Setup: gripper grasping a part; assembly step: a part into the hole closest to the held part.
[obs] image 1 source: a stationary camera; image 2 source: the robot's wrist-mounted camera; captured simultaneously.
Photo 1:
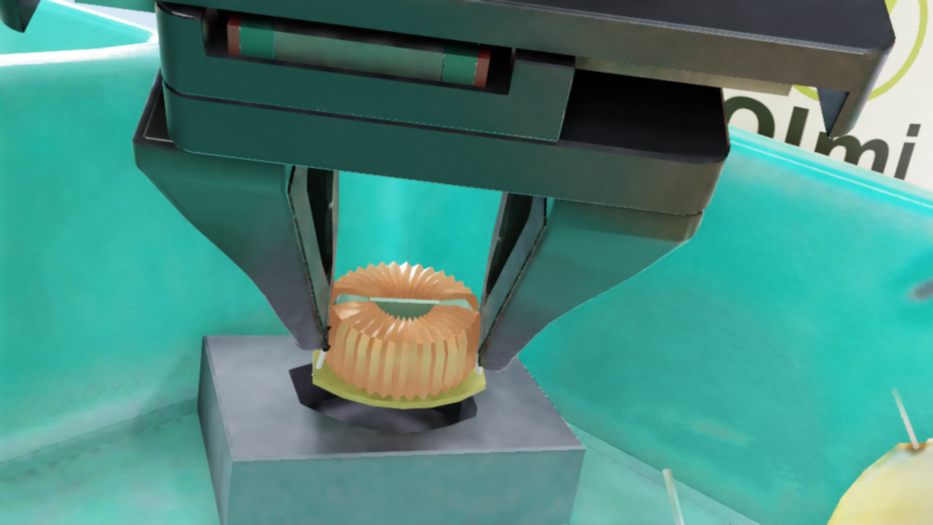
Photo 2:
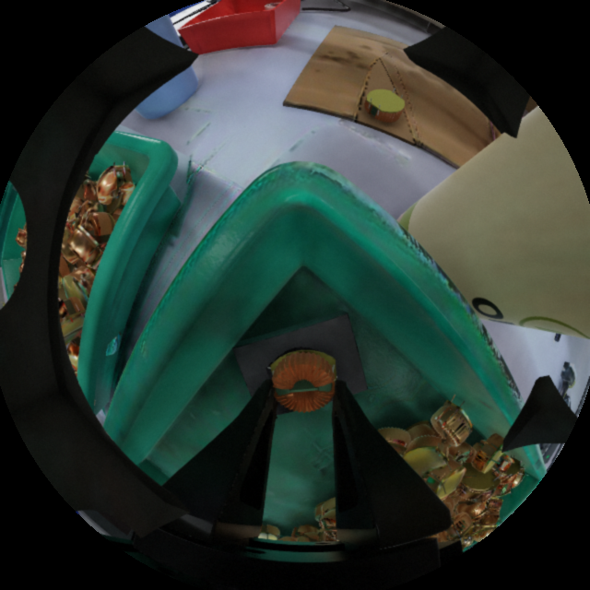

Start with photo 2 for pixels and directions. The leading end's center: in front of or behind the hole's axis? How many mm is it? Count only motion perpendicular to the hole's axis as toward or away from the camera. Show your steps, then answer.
Photo 2: leading end at [303, 373], hole at [301, 374]
Photo 1: leading end at [395, 366], hole at [386, 390]
Let g be the gap along the axis, d the offset away from photo 2's camera, and s the offset to the right in photo 2
s ≈ 1.0 mm
In photo 2 it looks -0.3 mm out along the axis: 0.38 g + 0.92 d - 0.01 s = -0.3
In photo 1 it looks 4.9 mm out along the axis: 0.88 g - 0.47 d = 4.9
Solving: g = 4.4 mm, d = -2.1 mm
=> In front, 2.1 mm
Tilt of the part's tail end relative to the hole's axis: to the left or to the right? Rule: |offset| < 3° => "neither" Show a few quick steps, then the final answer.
Leading end at [303, 373]
10 mm back along its center line: [302, 384]
If it were straight, that would be at [303, 381]
The difference has a component of 0.6 px to the left
At about 2.11 px/mm, that's 0.6 / 2.11 = 0.3 mm
Its tail end leans asin(0.3 / 10) = 2° that way, so its leading end points to the right
=> neither
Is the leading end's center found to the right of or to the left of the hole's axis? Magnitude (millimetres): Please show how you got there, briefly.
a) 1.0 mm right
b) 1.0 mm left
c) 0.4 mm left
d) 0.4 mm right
Leading end at [303, 373], hole at [301, 374]
Gap along the axis ≈ 4.4 mm
Pushed straight in, it lands at [303, 370]
Its miss has a component of 1.8 px to the right
Scale that way ≈ 1.86 px/mm
Offset = 1.8 / 1.86 = 1.0 mm
=> a
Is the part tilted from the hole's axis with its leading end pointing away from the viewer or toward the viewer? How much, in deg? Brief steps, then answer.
If it were straight, the part would be seen about 22° from end-on
It's seen about 31° from end-on
Its tail end leans 31 - 22 = 9° away from the viewer, so its leading end points toward the viewer
=> Toward, 9°
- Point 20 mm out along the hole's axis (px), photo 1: [400, 296]
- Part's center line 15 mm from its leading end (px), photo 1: [402, 301]
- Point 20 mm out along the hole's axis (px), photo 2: [301, 390]
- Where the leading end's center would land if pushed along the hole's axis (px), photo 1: [392, 386]
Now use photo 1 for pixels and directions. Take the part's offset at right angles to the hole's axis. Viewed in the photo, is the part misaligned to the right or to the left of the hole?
Right
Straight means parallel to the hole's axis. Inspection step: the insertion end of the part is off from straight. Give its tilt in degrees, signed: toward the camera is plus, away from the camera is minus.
-9°
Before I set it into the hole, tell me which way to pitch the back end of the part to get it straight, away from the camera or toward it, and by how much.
Away from the camera by 9°
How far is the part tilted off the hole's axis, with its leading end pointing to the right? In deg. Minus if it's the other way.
2
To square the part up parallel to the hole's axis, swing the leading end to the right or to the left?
Left
